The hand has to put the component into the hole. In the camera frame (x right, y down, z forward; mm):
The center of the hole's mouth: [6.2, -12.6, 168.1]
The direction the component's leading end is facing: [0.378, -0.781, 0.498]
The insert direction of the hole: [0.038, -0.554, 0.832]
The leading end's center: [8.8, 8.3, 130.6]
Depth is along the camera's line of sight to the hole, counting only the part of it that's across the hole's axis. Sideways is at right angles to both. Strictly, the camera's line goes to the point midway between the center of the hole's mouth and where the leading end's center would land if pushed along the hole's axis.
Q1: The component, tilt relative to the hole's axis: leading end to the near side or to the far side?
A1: Near side
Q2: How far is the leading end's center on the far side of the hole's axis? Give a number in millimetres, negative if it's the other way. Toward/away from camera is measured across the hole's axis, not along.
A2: -3.3
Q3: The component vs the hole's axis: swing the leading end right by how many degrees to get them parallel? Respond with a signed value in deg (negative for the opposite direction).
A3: -21
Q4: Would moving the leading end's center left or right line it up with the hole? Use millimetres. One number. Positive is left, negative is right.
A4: 4.3
